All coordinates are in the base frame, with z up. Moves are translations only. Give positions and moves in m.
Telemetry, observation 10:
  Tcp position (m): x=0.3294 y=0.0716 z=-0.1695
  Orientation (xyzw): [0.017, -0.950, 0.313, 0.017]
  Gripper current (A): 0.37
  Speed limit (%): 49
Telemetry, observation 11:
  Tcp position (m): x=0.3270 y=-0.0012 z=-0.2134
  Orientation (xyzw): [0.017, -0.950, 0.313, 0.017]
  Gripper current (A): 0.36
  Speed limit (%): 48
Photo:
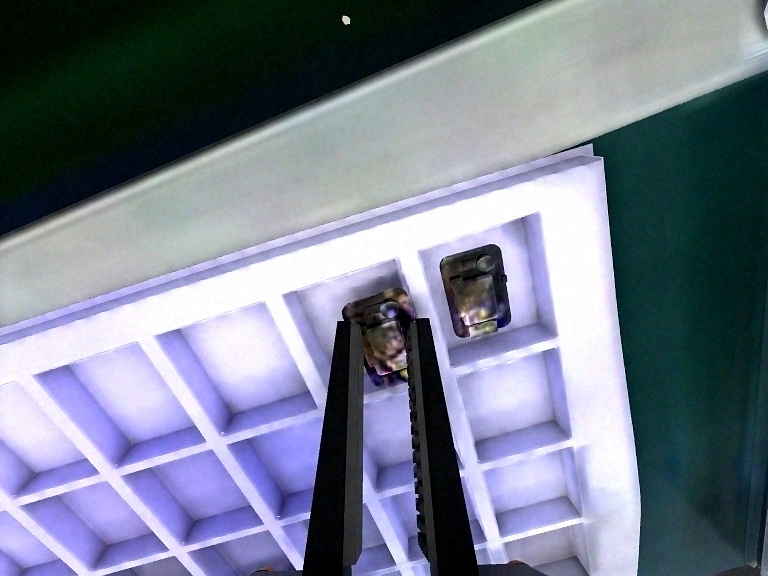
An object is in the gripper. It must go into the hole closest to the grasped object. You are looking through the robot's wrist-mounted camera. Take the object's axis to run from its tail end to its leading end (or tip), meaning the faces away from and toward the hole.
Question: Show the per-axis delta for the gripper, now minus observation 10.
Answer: x=-0.0024 y=-0.0728 z=-0.0439

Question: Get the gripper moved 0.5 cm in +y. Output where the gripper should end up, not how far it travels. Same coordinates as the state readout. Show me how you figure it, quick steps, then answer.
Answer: Now at x=0.3270 y=-0.0012 z=-0.2134
Move by x=0.0000 y=0.0050 z=0.0000
x: 0.3270 + 0.0000 = 0.3270
y: -0.0012 + 0.0050 = 0.0038
z: -0.2134 + 0.0000 = -0.2134
Answer: x=0.3270 y=0.0038 z=-0.2134

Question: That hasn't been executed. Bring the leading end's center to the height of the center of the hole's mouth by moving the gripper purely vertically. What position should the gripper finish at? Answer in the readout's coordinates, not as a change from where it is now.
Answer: x=0.3270 y=-0.0012 z=-0.2174
